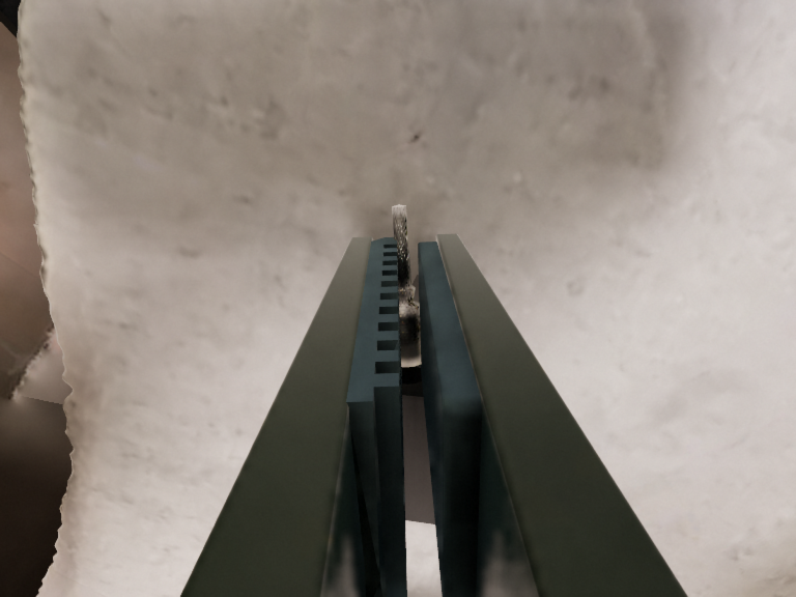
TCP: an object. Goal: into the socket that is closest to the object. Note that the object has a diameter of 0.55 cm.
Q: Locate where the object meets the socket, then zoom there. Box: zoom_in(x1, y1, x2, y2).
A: zoom_in(240, 90, 560, 410)
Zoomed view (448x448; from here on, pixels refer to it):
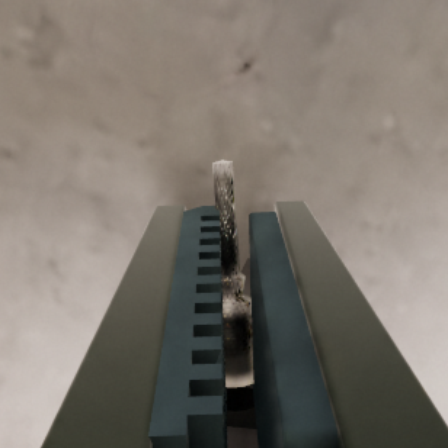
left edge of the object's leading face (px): [212, 385]
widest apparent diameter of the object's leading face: 46 px
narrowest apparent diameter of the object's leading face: 19 px

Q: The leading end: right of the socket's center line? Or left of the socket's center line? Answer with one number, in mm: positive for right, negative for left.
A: +0.1

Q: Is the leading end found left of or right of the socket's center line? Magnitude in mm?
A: right, 0.1 mm

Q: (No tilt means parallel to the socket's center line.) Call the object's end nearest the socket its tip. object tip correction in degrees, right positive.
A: -3

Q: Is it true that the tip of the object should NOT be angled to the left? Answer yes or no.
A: no

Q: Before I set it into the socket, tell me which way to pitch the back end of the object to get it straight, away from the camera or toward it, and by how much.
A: Toward the camera by 5°

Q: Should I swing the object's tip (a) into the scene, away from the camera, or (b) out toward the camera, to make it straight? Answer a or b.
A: a

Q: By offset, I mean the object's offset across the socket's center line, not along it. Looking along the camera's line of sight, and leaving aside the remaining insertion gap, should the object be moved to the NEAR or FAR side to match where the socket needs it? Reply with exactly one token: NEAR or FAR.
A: FAR

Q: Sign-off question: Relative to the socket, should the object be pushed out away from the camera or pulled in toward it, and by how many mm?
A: Out away from the camera, 2.9 mm
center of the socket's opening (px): [235, 397]
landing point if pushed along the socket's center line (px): [236, 409]
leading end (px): [236, 384]
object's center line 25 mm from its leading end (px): [223, 177]
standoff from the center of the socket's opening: 3.6 mm
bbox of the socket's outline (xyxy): [209, 385, 260, 411]
